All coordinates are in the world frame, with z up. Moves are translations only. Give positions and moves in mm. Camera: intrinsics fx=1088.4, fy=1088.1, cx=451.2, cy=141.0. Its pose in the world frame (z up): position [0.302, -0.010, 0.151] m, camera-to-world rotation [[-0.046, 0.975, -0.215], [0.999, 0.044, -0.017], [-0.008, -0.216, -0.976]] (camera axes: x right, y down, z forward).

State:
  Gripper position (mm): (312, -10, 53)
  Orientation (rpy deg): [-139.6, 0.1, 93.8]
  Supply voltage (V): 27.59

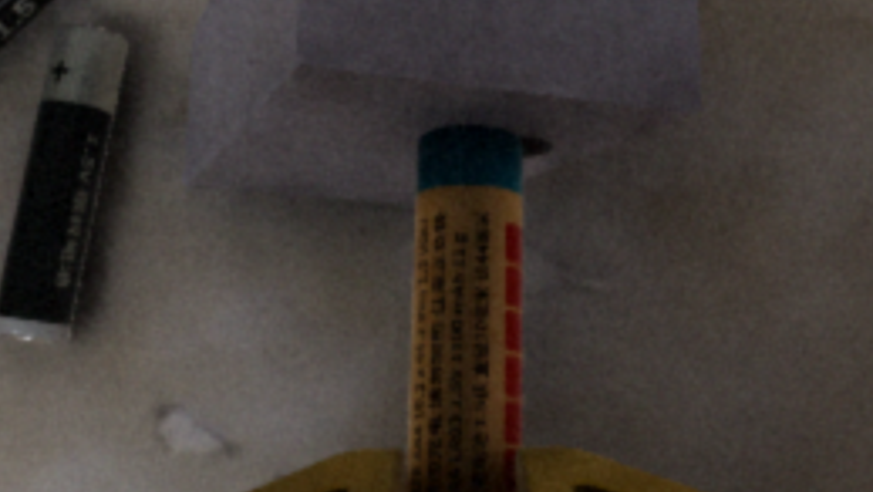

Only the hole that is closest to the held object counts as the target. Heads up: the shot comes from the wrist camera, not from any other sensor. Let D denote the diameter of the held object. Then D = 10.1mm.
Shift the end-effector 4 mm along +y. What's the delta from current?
(0, 4, 0)
